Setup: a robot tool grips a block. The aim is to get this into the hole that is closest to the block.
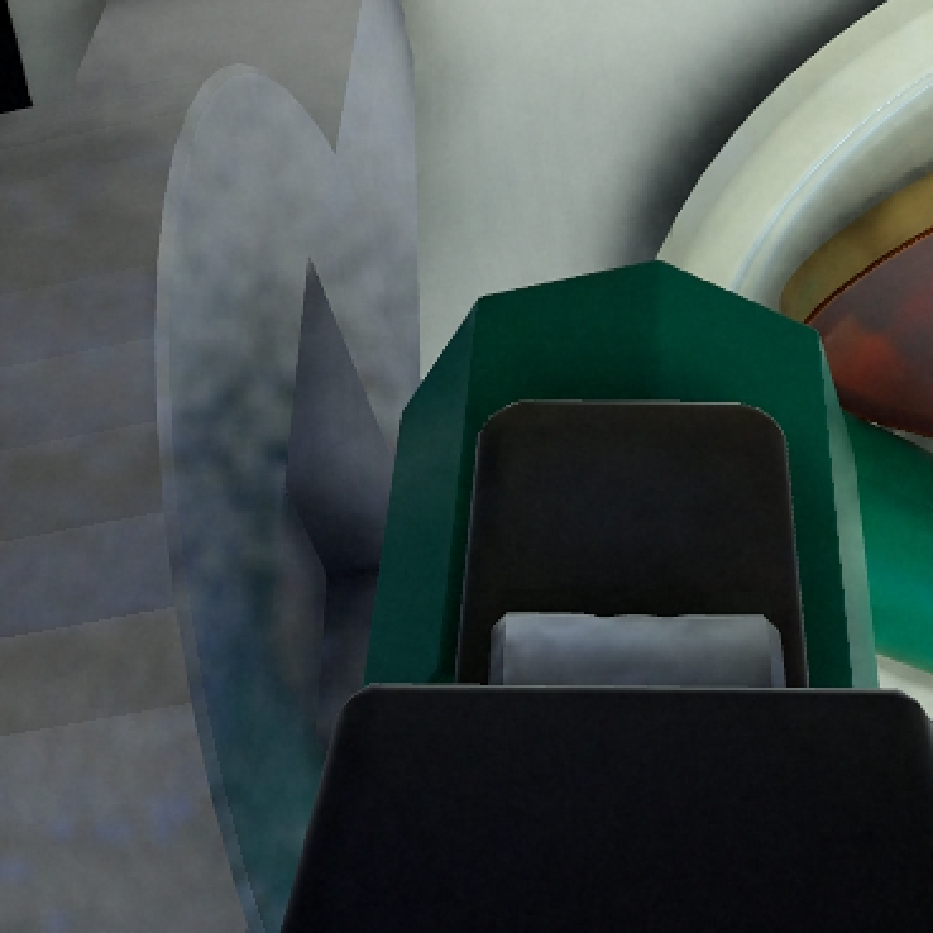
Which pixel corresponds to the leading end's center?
(409, 640)

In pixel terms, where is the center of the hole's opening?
(364, 591)

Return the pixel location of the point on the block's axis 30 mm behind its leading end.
(759, 580)

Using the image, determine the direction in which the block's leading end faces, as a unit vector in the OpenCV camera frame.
[-0.96, 0.20, 0.21]

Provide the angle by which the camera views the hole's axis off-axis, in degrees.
76 deg

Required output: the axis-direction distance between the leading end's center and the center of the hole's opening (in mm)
3 mm

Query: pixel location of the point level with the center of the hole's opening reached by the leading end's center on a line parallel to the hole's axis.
(373, 647)

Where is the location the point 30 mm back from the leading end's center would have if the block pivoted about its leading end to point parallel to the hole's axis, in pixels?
(762, 578)

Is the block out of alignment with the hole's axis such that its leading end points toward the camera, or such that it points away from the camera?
Away

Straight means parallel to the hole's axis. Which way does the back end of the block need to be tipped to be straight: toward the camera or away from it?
The back end needs to be tipped away from the camera.
